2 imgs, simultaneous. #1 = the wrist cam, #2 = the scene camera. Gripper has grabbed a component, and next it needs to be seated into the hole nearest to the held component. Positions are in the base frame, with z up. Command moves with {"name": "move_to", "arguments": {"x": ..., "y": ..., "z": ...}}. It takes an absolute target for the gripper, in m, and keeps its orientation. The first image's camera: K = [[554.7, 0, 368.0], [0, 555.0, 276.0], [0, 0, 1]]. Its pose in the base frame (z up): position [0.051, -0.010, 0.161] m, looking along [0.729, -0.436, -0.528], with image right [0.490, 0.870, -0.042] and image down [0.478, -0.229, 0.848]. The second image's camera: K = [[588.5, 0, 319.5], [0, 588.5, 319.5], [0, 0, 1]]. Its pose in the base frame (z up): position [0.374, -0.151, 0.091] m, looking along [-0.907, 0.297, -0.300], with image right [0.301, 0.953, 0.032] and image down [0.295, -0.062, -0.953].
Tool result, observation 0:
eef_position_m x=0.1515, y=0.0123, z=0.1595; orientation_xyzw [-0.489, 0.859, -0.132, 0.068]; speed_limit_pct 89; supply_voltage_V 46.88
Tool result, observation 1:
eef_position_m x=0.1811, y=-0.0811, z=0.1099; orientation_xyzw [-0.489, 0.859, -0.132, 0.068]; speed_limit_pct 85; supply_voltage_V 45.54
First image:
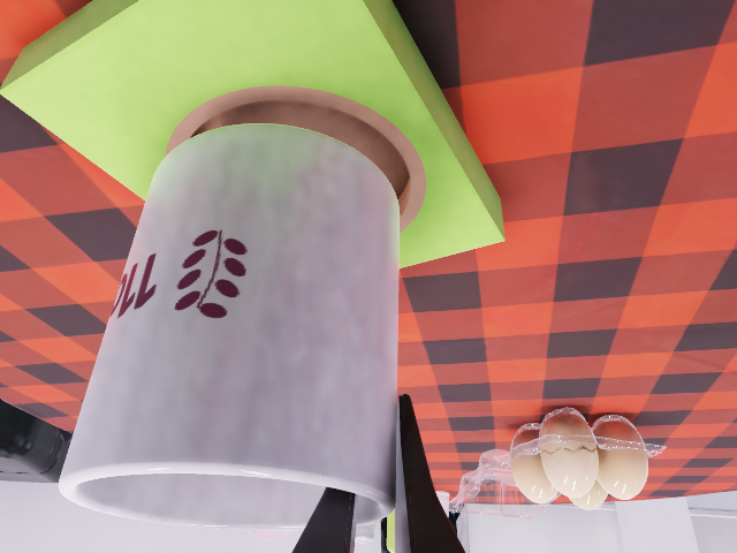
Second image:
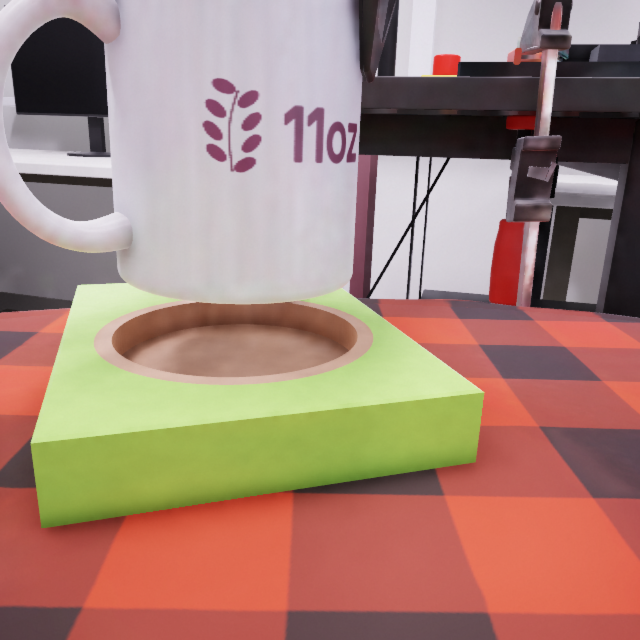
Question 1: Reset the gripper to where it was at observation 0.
{"name": "move_to", "arguments": {"x": 0.1515, "y": 0.0123, "z": 0.1595}}

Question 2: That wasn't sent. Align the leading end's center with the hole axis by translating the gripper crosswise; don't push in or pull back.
{"name": "move_to", "arguments": {"x": 0.1917, "y": -0.0833, "z": 0.1099}}
